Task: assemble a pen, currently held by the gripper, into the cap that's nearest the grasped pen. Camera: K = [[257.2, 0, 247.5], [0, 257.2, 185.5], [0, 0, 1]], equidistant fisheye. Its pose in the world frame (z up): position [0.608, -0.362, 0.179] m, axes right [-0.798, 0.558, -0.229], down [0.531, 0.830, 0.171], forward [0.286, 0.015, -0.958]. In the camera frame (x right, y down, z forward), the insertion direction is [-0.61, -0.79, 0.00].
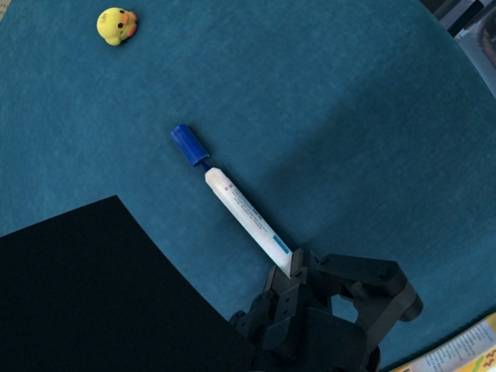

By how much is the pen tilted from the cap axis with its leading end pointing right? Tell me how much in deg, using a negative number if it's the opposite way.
-3
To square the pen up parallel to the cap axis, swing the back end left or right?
left
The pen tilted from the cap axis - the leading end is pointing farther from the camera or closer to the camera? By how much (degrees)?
1 degree farther
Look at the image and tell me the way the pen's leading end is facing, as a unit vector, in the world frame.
[0.12, -0.99, 0.00]
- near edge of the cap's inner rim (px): (199, 159)
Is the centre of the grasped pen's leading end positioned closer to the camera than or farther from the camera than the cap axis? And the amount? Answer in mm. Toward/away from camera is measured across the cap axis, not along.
Can't tell exactly from this view: probably between 10 mm closer and 6 mm farther. A closer look or another angle would help.
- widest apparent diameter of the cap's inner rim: 19 px
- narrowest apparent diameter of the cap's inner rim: 4 px
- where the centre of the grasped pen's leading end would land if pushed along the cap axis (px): (200, 160)
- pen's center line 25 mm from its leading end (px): (224, 189)
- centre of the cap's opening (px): (200, 161)
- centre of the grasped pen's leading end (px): (202, 162)
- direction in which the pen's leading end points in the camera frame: [-0.65, -0.76, 0.02]
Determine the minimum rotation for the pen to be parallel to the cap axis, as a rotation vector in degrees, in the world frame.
[0, 0, -3]
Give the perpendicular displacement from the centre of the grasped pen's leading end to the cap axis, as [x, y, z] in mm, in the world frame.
[0.9, 0.1, -1.7]
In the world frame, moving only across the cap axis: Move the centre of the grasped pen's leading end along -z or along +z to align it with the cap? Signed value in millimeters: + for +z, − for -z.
-2
